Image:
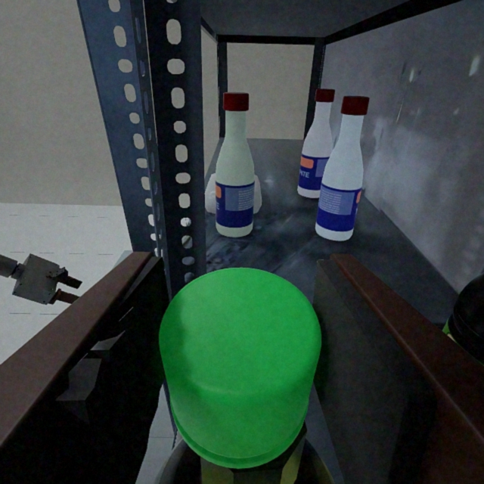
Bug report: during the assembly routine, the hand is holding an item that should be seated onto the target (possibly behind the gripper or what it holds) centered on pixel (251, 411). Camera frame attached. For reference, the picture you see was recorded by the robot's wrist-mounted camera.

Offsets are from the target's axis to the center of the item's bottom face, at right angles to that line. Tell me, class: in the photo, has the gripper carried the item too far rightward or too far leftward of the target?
It has carried it too far leftward.
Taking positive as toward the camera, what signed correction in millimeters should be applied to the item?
+2.5 mm
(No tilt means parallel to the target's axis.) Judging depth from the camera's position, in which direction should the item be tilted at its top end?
Away from the camera's position
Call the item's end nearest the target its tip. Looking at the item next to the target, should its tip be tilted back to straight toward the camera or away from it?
Its tip should be tilted back toward the camera.
